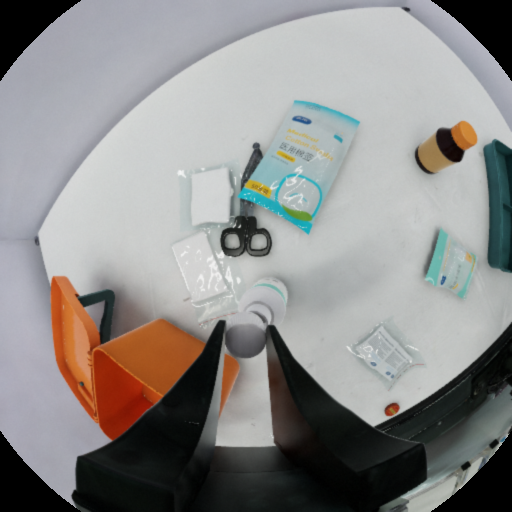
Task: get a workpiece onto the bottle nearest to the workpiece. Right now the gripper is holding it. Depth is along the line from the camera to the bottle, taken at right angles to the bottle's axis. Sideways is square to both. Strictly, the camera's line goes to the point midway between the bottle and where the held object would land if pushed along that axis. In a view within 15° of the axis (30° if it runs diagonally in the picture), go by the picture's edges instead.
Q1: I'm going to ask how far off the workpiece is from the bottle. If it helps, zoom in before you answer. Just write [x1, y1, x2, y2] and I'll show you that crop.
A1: [210, 260, 310, 360]
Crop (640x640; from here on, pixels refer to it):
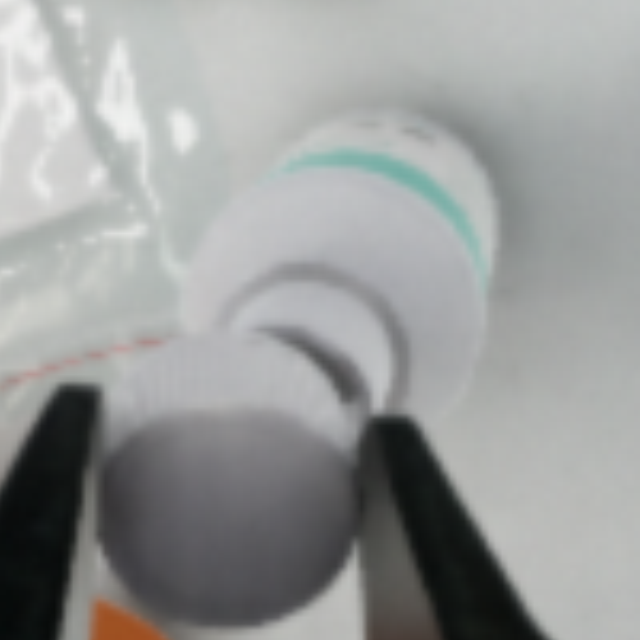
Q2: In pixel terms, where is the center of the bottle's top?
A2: [282, 410]
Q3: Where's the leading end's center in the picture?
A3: [224, 442]
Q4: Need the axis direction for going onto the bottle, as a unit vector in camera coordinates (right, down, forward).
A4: [0.18, -0.07, 0.98]
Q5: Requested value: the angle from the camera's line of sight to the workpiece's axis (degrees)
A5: 23.8 degrees
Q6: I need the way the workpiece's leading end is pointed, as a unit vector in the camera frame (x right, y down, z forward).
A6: [-0.07, -0.07, 1.00]
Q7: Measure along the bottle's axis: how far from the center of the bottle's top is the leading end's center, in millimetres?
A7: 15 mm
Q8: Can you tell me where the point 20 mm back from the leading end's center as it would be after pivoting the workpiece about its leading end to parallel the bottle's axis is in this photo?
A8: [178, 518]
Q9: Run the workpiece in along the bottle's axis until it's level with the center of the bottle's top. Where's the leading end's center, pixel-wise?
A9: [252, 396]
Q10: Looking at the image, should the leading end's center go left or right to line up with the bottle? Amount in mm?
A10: right, 4 mm
